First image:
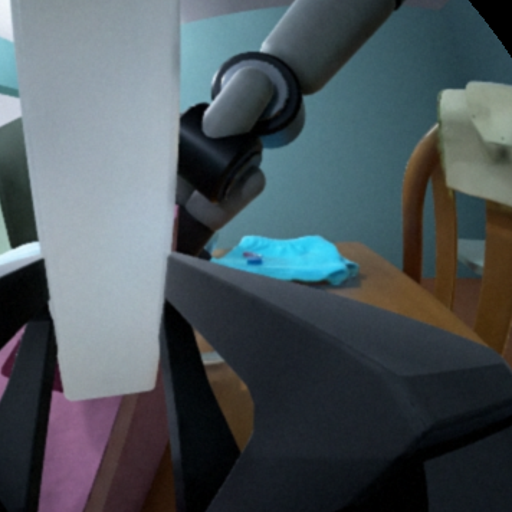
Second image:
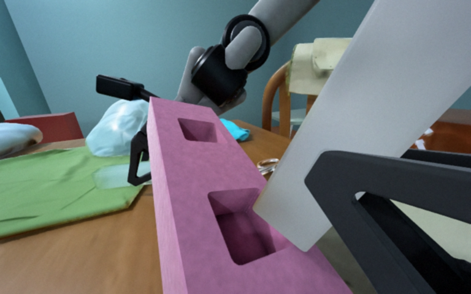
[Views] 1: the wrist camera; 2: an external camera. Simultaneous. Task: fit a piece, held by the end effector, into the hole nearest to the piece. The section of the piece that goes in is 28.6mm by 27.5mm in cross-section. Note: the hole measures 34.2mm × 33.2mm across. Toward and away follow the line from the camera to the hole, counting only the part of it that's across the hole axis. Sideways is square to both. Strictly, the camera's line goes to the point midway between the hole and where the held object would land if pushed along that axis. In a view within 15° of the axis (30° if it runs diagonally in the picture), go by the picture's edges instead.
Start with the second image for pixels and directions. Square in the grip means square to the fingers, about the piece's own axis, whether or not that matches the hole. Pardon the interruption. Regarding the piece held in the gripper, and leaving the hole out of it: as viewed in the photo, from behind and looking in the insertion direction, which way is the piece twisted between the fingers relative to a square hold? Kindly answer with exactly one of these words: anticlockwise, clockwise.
anticlockwise

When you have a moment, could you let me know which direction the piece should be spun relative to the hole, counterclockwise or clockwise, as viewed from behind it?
Clockwise

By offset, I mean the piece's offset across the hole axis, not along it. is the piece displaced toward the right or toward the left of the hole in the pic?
toward the right

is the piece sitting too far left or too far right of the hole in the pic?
too far right

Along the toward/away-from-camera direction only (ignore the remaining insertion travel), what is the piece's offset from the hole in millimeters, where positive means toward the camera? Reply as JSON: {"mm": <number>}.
{"mm": -14.0}

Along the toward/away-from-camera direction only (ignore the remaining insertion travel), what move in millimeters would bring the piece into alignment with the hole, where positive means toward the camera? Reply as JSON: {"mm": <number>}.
{"mm": 14.0}

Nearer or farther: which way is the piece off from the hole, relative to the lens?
Farther

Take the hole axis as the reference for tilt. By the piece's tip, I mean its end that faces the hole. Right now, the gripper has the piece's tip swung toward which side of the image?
Right

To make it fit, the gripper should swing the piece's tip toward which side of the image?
Left
